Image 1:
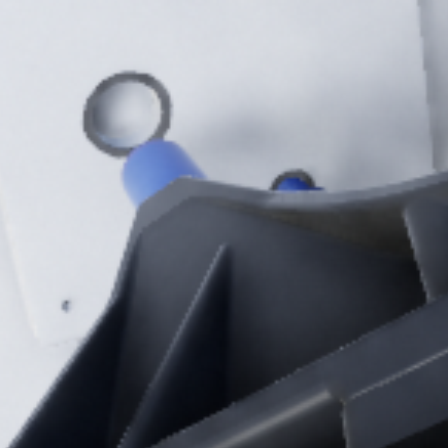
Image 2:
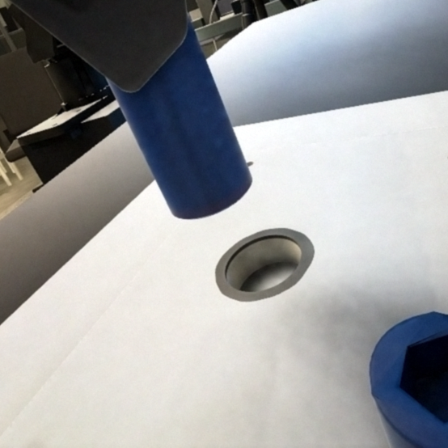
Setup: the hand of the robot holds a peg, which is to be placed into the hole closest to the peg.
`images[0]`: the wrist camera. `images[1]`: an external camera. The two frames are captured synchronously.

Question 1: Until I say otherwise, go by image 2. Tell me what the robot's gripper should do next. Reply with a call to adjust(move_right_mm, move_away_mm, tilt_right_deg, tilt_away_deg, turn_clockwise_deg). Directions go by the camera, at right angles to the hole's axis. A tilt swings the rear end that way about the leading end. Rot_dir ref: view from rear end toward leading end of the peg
adjust(4.0, 4.7, 0, -1, 0)
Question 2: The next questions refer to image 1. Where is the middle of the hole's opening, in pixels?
(127, 115)
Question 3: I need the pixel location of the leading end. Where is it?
(156, 173)
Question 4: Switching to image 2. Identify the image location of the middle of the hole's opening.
(262, 261)
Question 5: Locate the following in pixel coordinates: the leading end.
(212, 194)
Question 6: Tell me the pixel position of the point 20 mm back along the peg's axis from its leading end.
(168, 94)
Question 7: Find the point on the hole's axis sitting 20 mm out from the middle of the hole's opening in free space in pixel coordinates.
(229, 182)
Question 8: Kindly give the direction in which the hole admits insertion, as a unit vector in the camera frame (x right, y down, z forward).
[0.34, 0.88, 0.33]
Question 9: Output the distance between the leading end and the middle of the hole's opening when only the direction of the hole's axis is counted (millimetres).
21 mm
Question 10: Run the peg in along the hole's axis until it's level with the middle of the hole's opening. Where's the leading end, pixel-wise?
(250, 282)
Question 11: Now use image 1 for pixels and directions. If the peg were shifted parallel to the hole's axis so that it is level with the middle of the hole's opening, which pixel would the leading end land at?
(131, 139)
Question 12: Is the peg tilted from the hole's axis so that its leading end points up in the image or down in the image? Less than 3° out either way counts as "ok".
ok
